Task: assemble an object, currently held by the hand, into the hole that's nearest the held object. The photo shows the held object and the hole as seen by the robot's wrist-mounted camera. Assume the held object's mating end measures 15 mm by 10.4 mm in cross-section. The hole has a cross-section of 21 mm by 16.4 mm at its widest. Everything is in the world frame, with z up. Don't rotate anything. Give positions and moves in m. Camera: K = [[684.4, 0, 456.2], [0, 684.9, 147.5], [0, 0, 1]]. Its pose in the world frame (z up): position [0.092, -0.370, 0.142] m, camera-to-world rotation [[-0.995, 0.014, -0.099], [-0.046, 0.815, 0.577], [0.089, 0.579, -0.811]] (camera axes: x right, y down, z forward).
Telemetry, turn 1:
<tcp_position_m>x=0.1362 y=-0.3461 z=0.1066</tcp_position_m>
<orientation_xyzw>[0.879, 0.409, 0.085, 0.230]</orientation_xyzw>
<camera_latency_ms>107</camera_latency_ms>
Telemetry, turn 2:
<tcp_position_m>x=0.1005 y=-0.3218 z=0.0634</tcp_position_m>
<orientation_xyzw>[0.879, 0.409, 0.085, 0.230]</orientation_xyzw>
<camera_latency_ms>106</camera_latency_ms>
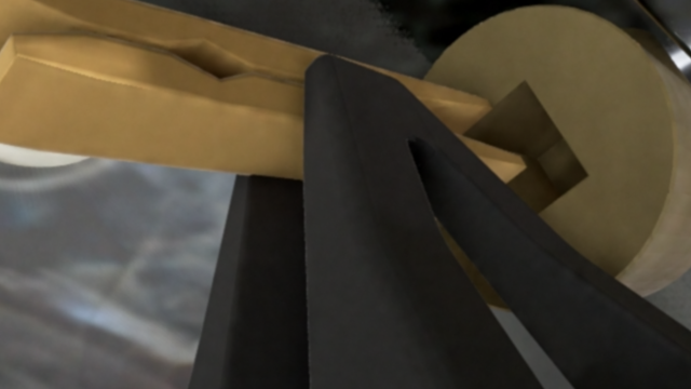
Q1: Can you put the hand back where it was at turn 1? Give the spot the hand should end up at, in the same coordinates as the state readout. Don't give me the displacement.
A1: x=0.1362 y=-0.3461 z=0.1066
